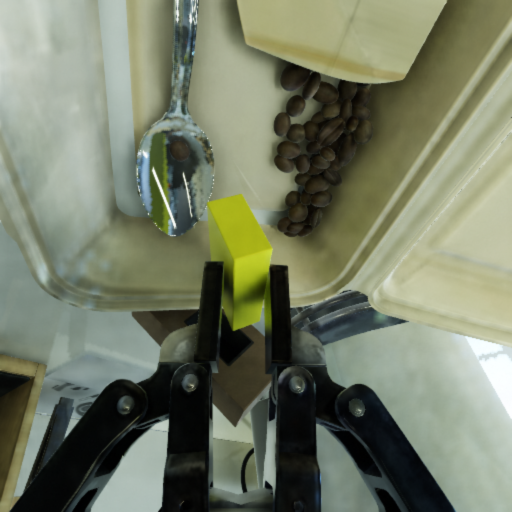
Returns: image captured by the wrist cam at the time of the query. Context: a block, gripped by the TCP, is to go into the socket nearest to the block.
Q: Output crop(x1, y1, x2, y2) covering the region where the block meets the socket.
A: crop(100, 140, 380, 420)
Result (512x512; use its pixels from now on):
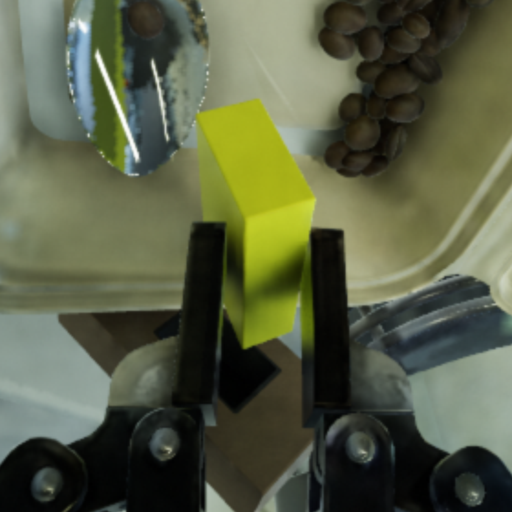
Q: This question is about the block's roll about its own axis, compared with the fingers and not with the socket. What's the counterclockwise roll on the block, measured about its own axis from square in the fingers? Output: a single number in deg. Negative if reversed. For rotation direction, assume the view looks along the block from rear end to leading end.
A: 23
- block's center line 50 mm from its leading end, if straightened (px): (283, 165)
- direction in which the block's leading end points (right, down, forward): [-0.07, 0.58, 0.81]
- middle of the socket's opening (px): (217, 351)
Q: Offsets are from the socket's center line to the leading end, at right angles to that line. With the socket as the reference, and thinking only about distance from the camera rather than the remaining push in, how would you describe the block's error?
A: Further from the camera than the target
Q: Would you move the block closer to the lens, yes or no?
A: Yes
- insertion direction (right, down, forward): [-0.19, 0.65, 0.73]
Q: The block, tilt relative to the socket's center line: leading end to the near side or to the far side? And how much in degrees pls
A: far side, 7°
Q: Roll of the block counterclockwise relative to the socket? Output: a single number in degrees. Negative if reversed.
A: -24
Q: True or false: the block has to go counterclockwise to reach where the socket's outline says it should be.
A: True.
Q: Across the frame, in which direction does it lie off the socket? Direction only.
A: right
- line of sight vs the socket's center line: 29°
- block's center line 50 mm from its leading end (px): (252, 180)
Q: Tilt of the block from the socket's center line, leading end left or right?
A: right
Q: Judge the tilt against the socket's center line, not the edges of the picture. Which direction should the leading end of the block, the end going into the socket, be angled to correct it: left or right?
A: left
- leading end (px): (248, 295)
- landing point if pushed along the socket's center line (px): (233, 347)
